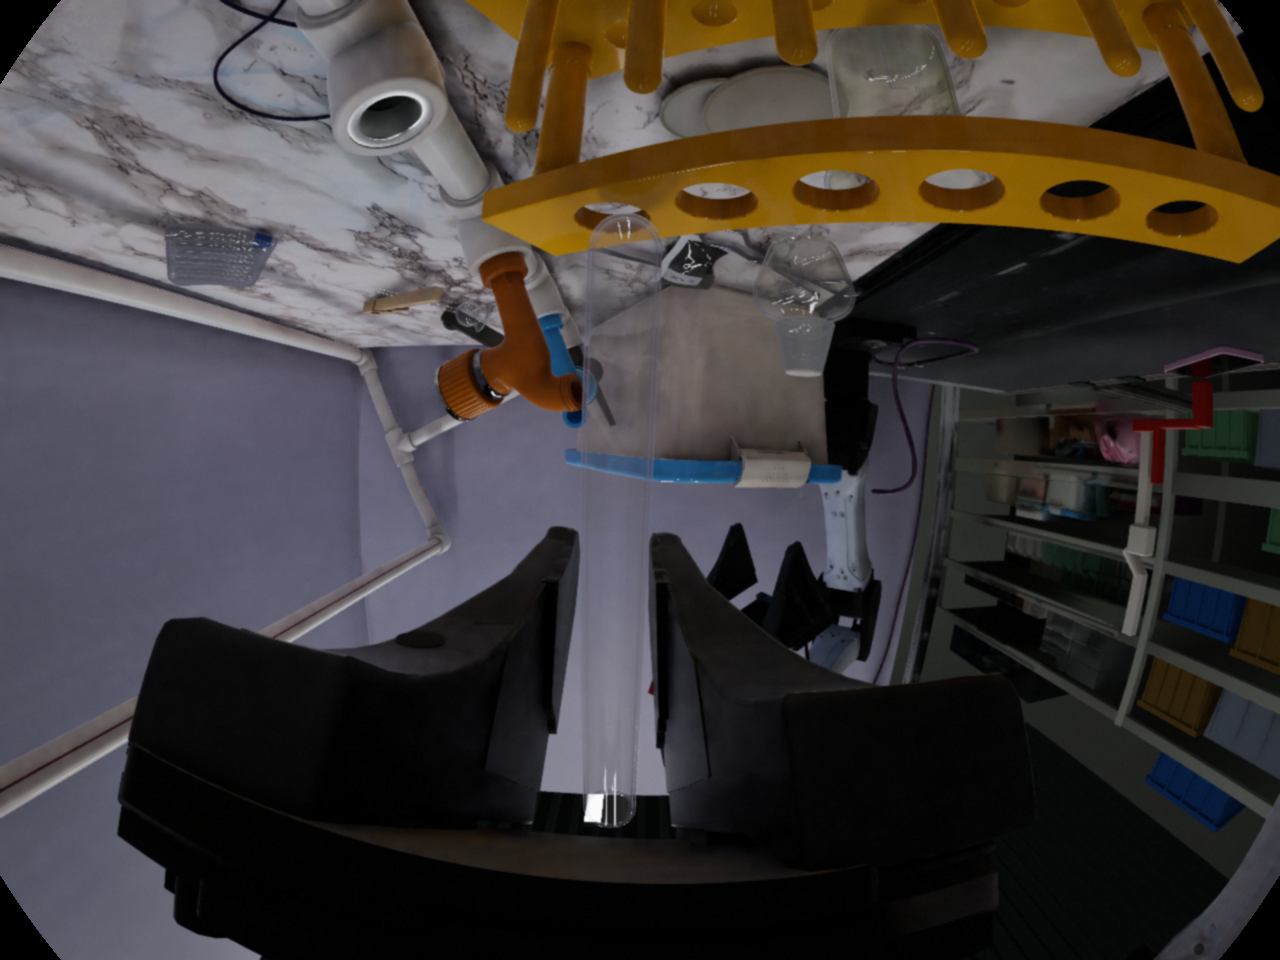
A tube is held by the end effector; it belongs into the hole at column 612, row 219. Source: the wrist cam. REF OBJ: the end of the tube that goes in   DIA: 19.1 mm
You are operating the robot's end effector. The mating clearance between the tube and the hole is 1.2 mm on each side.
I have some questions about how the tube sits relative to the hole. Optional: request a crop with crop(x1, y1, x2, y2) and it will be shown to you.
crop(340, 50, 750, 460)
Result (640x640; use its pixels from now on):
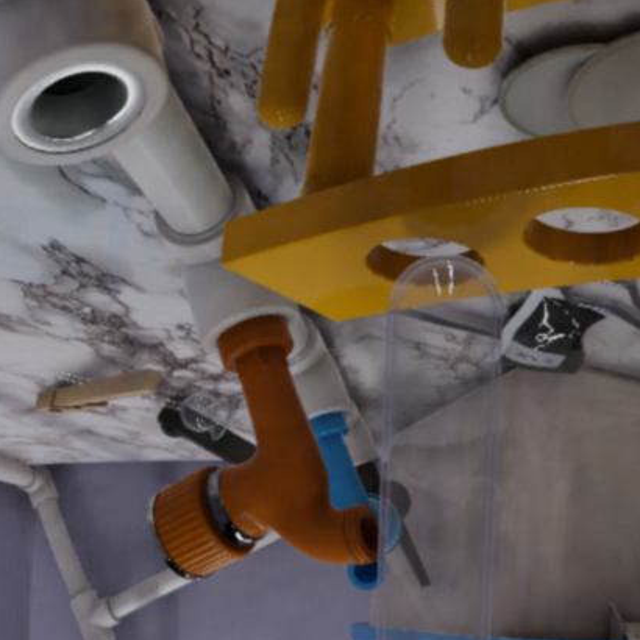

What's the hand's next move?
Swing the tube's rear end 9° nearer to the camera, pivoting on its leading end. Shift the tube 4 mm to the left and 13 mm further from the camera. Then guide it straight in.
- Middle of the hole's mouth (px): (425, 264)
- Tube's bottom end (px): (448, 256)
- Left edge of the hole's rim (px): (365, 261)
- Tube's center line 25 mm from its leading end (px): (441, 396)
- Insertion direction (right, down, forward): [0.04, -1.00, -0.07]
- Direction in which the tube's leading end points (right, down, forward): [0.04, -0.97, -0.22]
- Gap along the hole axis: 4 mm
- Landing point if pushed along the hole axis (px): (449, 235)
